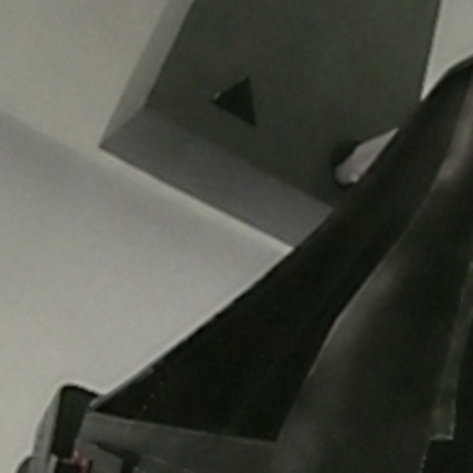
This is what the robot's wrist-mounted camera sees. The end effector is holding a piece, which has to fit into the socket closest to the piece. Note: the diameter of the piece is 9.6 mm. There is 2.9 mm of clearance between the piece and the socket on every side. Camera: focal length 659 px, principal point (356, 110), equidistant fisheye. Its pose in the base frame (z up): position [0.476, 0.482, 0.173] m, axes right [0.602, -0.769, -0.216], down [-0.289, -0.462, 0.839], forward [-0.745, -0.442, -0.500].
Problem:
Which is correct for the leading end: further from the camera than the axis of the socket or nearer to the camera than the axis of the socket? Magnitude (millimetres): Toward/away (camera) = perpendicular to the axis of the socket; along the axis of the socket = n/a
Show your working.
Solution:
Leading end at (340, 175), socket at (354, 168)
Gap along the axis ≈ 1.0 mm
Pushed straight in, it lands at (337, 176)
Its miss has a component of 18.4 px nearer to the camera
Scale that way ≈ 3.11 px/mm
Offset = 18.4 / 3.11 = 5.9 mm
Answer: nearer, 5.9 mm
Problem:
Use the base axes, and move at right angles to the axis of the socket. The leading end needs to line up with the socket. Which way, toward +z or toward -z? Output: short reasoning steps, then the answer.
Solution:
Move toward the bottom of the picture ≈ -0.4 mm, along [0.00, -0.66, 0.75]
Move further from the camera ≈ 5.9 mm, along [0.00, -0.75, -0.66]
z: -0.4 × 0.75 + 5.9 × -0.66 = -4.2 mm
Answer: -z
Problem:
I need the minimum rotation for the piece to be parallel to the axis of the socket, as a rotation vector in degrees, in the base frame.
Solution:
[0, 1, -3]
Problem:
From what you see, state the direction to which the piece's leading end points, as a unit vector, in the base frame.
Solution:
[-1.00, -0.06, -0.03]
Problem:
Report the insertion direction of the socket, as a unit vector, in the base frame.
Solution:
[-1.00, 0.00, 0.00]
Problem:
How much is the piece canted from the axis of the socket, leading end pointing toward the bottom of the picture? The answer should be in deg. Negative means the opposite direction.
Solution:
1
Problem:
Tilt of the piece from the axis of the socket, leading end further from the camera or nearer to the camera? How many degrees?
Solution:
further, 3°
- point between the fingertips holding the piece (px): (470, 105)
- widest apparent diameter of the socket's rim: 61 px
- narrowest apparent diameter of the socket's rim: 47 px
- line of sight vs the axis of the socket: 40°
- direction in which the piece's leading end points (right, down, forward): [-0.55, 0.29, 0.78]
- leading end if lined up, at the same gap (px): (357, 167)
